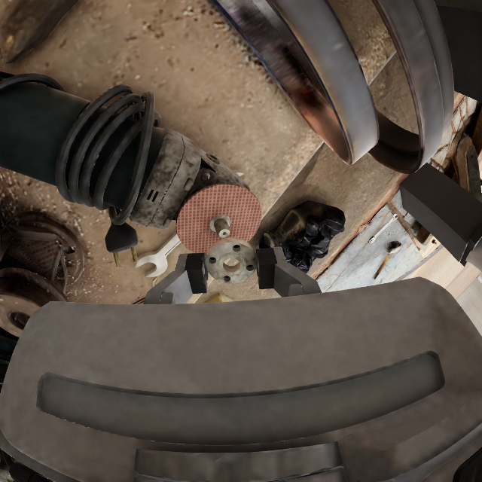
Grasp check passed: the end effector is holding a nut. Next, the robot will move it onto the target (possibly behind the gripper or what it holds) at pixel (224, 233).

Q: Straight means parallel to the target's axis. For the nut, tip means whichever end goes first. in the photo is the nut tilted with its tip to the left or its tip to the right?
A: right

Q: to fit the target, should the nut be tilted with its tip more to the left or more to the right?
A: left

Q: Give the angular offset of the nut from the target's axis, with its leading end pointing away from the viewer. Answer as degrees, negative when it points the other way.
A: 15.2

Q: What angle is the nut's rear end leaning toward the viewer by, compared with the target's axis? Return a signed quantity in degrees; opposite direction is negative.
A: 15.2

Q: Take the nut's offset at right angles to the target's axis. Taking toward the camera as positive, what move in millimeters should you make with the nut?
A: -2.7 mm

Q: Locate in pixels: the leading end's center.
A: (231, 259)

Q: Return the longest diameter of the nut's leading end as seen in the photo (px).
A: 50

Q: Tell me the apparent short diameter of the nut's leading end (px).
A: 41

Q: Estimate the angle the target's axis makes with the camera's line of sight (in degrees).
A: 42.1

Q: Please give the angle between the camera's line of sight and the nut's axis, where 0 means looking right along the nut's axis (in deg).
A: 35.3

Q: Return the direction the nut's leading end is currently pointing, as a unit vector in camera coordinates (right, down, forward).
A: [-0.04, -0.51, 0.86]

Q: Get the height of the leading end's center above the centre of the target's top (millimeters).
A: 26.6

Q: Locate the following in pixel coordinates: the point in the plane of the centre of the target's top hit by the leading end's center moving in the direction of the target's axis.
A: (220, 231)

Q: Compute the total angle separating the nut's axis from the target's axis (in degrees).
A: 19.1
